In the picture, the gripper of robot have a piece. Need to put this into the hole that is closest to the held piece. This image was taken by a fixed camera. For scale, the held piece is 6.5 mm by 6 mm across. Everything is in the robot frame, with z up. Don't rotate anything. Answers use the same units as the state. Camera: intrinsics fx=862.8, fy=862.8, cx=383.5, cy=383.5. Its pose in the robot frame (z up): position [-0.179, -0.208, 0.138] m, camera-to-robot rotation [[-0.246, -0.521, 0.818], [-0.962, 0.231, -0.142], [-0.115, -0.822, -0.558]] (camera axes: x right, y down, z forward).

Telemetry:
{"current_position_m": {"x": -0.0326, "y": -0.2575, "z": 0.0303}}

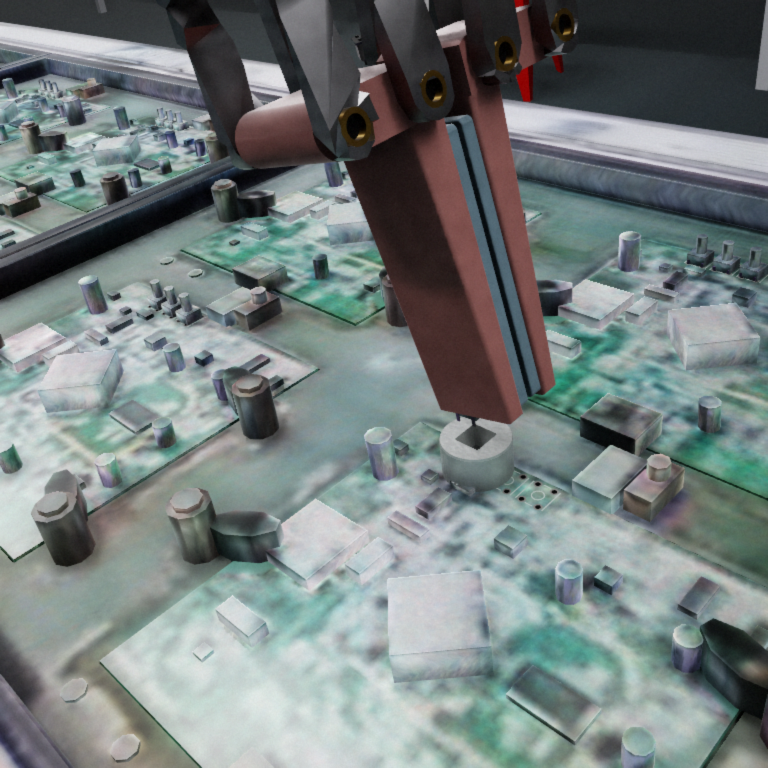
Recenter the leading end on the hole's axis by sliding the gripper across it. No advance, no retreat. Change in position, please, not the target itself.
{"x": 0.0001, "y": 0.0001, "z": 0.0000}
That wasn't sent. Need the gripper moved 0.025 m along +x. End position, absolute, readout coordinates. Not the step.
{"x": -0.0076, "y": -0.2575, "z": 0.0303}
